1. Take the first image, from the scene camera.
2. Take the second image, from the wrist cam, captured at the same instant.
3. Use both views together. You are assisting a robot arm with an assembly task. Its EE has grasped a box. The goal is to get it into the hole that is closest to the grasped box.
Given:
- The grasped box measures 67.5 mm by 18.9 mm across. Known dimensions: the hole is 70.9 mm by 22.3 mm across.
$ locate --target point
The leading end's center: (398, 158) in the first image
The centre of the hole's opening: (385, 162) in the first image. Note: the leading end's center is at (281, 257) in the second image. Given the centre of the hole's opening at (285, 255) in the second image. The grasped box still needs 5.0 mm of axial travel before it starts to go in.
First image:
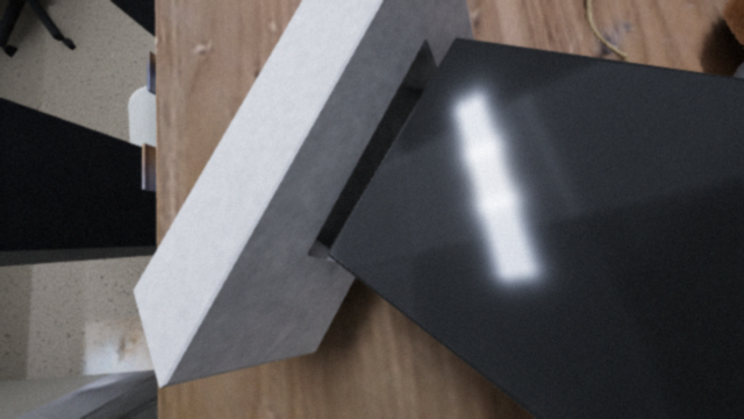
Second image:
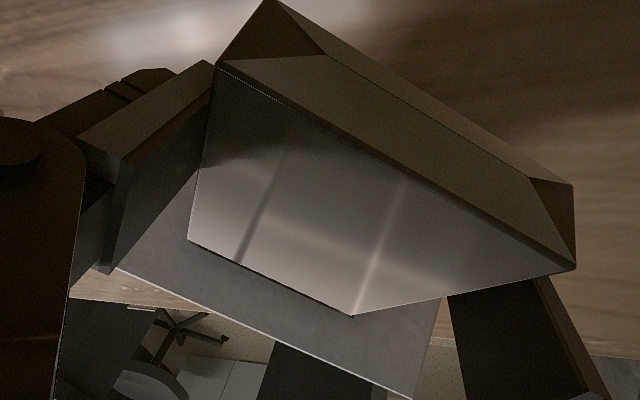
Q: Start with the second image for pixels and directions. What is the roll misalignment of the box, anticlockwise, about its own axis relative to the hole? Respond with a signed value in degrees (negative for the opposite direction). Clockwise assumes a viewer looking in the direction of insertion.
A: 1
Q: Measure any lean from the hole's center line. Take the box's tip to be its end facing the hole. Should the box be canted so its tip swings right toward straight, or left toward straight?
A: Right
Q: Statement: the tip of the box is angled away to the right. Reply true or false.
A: false
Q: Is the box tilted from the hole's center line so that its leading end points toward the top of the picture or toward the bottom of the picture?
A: Down
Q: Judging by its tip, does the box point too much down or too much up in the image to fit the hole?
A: down
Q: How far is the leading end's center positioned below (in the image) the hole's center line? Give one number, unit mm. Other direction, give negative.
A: 1.1
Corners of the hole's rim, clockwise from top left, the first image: (426, 37), (445, 91), (352, 265), (306, 255)
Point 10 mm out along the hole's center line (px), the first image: (411, 170)
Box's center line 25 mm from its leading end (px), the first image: (478, 193)
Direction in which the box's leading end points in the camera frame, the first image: [-0.77, -0.45, 0.45]
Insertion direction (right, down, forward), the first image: [-0.72, -0.36, 0.59]
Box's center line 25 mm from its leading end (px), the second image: (302, 239)
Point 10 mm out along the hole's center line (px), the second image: (290, 252)
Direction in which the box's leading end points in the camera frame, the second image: [-0.37, 0.37, 0.85]
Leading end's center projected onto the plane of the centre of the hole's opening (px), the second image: (279, 258)
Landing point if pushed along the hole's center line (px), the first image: (385, 154)
